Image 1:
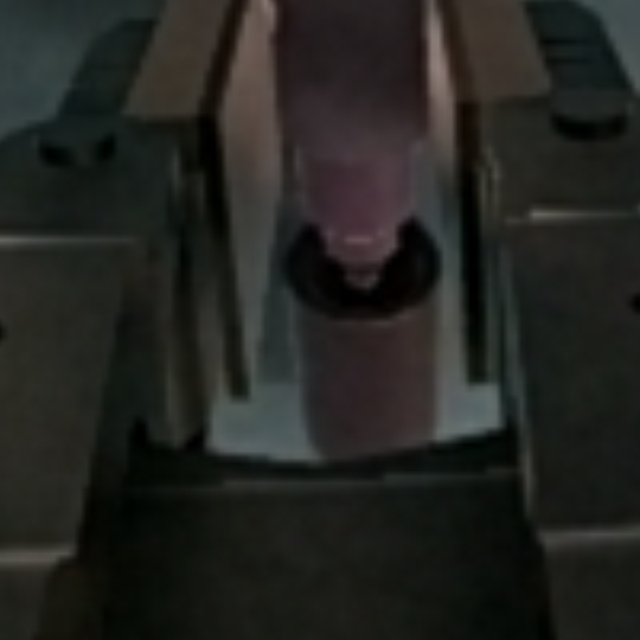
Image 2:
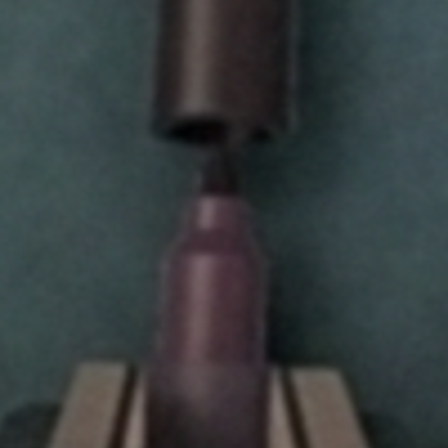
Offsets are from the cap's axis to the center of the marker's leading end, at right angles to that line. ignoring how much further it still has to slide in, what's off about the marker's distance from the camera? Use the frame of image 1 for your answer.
it's too close
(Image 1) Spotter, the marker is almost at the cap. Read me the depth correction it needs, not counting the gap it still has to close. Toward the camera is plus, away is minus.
-5.5 mm
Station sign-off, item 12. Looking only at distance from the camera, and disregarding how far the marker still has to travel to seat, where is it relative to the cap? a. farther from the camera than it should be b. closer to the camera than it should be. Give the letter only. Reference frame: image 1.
b
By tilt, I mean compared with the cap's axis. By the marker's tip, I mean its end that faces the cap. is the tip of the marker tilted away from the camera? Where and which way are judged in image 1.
no
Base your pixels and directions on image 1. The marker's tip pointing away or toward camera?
toward
